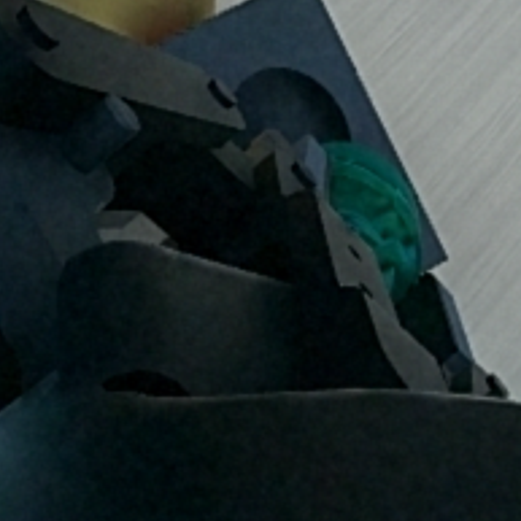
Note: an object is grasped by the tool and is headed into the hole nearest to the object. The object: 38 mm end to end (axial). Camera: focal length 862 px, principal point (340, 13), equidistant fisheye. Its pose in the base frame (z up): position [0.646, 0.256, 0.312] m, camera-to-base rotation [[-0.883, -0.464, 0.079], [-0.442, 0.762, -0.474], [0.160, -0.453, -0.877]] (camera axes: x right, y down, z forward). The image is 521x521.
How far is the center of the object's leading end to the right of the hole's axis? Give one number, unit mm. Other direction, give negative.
11.4
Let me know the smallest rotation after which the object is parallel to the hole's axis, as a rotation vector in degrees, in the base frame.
[8, -6, 5]
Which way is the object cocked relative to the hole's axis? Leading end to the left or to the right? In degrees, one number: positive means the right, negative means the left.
10.4
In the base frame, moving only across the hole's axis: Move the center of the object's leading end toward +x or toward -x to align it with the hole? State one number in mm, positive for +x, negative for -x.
15.7
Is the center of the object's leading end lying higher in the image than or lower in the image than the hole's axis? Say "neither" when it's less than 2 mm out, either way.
Lower
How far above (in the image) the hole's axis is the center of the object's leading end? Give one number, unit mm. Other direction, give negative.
-12.6
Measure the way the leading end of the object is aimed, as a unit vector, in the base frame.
[0.08, -0.55, -0.83]
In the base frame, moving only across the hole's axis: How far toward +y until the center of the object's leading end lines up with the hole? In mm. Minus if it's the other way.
-3.8
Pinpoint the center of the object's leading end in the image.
(350, 214)
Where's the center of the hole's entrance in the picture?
(287, 138)
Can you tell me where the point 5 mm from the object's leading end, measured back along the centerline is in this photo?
(350, 221)
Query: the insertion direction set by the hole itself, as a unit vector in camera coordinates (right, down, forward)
[-0.14, -0.01, 0.99]
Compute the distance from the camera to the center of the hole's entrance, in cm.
22.5 cm
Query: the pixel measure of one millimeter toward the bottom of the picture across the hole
3.8
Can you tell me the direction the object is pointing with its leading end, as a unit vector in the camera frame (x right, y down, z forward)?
[0.04, -0.07, 1.00]
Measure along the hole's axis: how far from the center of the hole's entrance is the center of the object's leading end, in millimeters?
Unclear from nearly end-on: roughly 15 to 39 mm. A look from the side would settle it.
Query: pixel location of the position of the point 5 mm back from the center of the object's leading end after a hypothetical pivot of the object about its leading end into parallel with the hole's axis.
(354, 220)
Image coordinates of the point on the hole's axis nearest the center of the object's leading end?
(300, 161)
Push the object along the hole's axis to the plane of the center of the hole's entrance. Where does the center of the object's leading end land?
(330, 184)
